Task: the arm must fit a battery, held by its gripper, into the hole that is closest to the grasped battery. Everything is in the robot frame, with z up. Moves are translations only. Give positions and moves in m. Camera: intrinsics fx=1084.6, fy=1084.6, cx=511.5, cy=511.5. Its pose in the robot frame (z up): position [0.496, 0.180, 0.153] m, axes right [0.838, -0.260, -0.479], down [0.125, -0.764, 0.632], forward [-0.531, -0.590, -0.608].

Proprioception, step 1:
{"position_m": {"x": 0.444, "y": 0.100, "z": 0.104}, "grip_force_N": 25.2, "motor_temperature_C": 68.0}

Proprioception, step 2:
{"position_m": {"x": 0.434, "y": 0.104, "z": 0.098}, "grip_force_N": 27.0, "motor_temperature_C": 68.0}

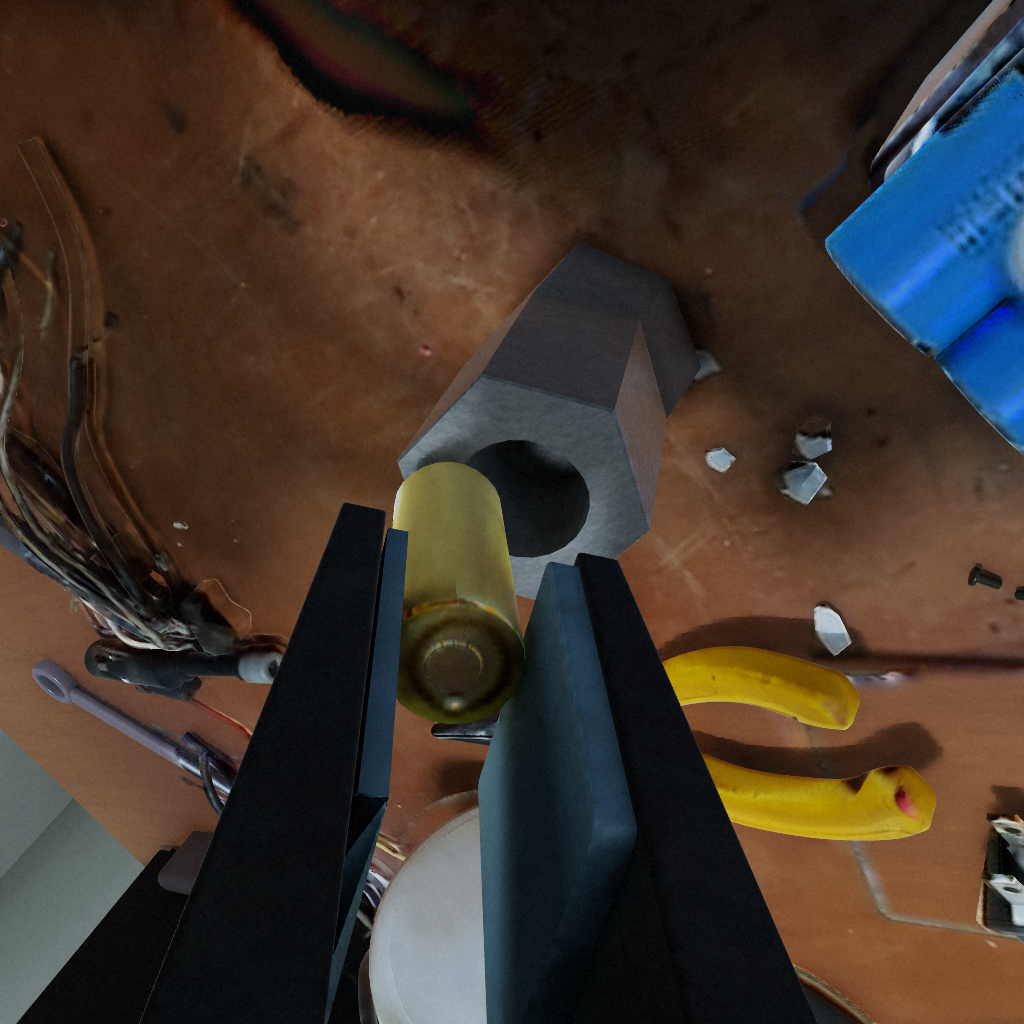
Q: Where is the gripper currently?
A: {"x": 0.434, "y": 0.104, "z": 0.098}
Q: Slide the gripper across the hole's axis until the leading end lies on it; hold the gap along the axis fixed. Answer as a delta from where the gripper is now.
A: {"x": 0.009, "y": -0.002, "z": -0.003}
